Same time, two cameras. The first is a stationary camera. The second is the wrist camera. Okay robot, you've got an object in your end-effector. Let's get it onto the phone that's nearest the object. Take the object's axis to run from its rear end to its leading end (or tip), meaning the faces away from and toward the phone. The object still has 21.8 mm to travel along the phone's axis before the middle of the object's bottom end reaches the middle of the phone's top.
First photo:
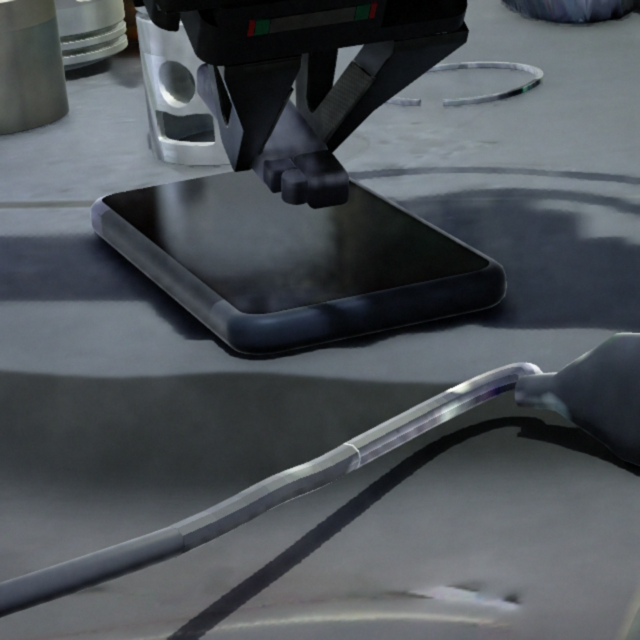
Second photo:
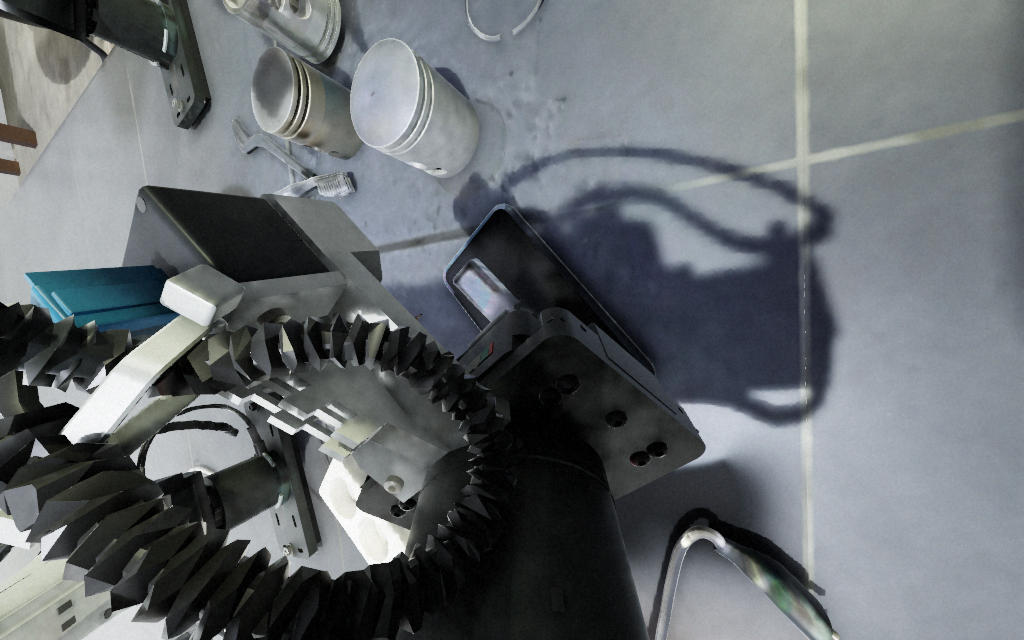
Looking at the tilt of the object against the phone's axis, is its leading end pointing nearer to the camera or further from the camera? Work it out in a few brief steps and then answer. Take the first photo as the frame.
If it were straight, the object would be seen about 76° from end-on
It's seen about 62° from end-on
Its rear end leans 76 - 62 = 14° nearer to the camera, so its leading end points further from the camera
=> further
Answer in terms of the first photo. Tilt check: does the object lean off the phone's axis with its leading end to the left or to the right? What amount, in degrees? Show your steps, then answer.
Leading end at [269, 148]
10 mm back along its center line: [269, 117]
If it were straight, that would be at [266, 114]
The difference has a component of 3.4 px to the right
At about 3.58 px/mm, that's 3.4 / 3.58 = 0.9 mm
Its rear end leans asin(0.9 / 10) = 5° that way, so its leading end points to the left
=> 5° left
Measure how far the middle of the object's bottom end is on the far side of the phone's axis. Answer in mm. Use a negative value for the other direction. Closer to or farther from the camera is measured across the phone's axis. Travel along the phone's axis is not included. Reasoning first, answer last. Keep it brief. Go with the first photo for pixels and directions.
The first photo: leading end at [269, 148], phone at [281, 228]
The second photo: leading end at [512, 314], phone at [532, 319]
Let g be the gap along the axis, d the offset away from the first photo's camera, and s the offset to the right in the first photo
s ≈ -0.9 mm
In the first photo it looks 22.6 mm out along the axis: 0.96 g + 0.27 d = 22.6
In the second photo it looks -6.0 mm across the axis (down is positive): -0.99 d - 0.16 s = -6.0
Solving: g = 21.8 mm, d = 6.2 mm
=> 6.2
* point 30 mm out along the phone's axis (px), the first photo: [270, 125]
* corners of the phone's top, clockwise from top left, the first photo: [84, 196], [314, 153], [513, 266], [240, 322]
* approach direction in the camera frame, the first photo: [0.10, 0.95, 0.31]
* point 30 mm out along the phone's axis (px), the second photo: [511, 324]
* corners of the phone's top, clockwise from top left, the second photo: [500, 197], [660, 379], [563, 442], [438, 275]
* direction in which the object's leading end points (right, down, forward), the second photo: [0.27, -0.29, 0.92]
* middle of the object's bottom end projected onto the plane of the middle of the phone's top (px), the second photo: [527, 311]
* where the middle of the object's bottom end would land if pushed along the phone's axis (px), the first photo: [277, 223]
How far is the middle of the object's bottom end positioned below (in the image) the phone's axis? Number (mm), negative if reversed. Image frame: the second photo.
-5.9
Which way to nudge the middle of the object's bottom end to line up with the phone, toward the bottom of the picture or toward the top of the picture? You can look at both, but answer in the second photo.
down
